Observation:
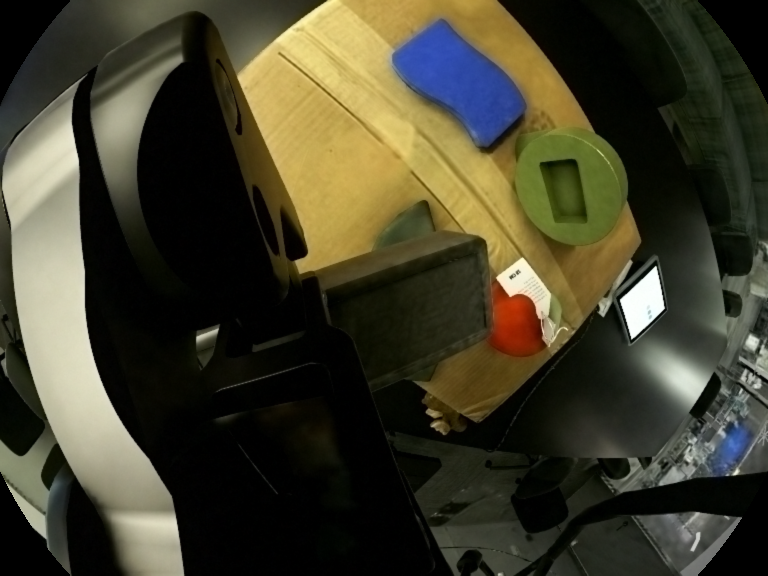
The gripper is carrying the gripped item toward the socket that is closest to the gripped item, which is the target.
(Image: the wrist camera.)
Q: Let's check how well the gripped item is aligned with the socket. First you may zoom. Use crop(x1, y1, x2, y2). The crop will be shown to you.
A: crop(320, 60, 760, 500)
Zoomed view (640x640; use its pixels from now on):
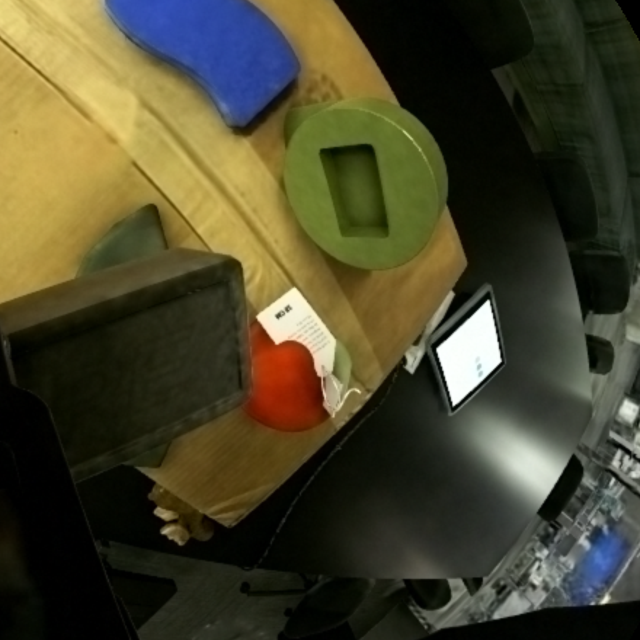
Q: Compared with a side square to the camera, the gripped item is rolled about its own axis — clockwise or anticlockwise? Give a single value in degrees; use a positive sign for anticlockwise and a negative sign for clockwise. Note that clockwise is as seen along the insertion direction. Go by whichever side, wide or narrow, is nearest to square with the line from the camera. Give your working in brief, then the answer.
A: Across its leading end, its midline runs from (212, 251) to (230, 382)
Square to the camera, that would run from (195, 255) to (249, 386)
So it's rolled about 27° clockwise
Final answer: -27
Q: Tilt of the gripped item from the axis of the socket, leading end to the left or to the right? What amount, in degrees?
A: 16° right
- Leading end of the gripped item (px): (223, 321)
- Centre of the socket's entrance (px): (356, 192)
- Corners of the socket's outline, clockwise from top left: (317, 149), (372, 142), (392, 238), (340, 236)
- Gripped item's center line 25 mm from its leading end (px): (159, 347)
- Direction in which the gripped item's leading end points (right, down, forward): [0.91, -0.34, 0.26]
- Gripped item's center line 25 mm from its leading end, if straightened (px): (172, 365)
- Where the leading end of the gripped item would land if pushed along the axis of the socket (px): (359, 191)
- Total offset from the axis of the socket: 2.5 mm
